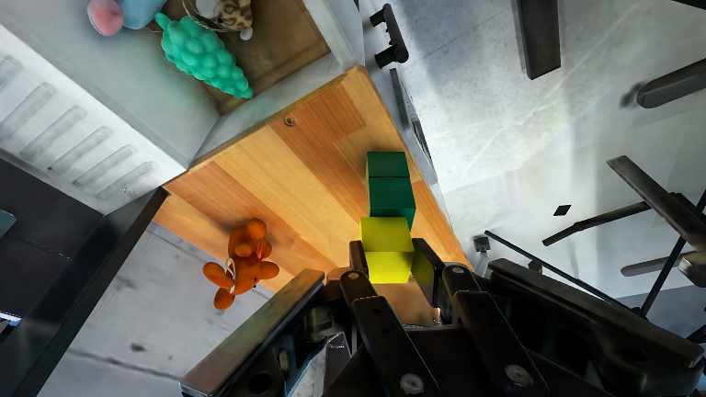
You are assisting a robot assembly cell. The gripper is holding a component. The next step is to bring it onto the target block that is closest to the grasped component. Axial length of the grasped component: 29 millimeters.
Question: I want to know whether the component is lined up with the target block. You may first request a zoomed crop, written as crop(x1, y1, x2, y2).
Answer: crop(310, 160, 450, 300)
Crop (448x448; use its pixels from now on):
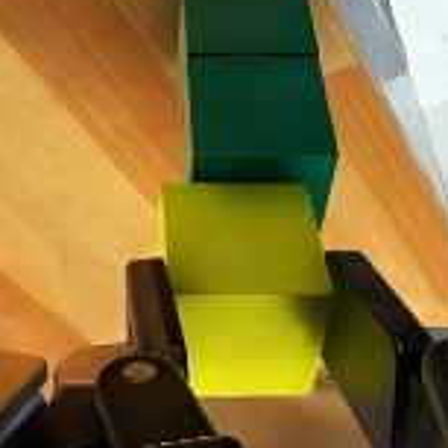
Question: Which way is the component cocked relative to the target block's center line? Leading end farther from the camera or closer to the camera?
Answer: Farther
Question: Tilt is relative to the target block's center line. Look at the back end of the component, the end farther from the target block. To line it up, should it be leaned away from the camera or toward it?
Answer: Away
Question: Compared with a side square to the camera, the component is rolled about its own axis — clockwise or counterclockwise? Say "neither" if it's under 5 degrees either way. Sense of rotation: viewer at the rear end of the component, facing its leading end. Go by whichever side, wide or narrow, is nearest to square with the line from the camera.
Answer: Clockwise
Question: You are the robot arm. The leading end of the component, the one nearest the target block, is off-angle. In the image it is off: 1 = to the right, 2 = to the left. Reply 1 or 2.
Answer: 2
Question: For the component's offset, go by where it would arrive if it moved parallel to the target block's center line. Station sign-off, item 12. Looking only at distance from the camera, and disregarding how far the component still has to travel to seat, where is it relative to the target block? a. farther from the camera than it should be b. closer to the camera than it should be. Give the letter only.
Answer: a
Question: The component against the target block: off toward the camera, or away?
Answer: away
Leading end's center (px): x=227, y=235
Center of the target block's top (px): x=259, y=202
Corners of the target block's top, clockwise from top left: x=192, y=154, x=341, y=155, x=319, y=245, x=185, y=245
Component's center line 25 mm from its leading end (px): x=241, y=329
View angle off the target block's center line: 51 degrees
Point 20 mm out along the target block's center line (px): x=269, y=284
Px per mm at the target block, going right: 4.9
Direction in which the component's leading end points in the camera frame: [-0.03, -0.60, 0.80]
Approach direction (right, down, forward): [0.00, -0.72, 0.70]
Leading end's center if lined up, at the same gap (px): x=261, y=219
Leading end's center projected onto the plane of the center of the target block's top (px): x=225, y=219
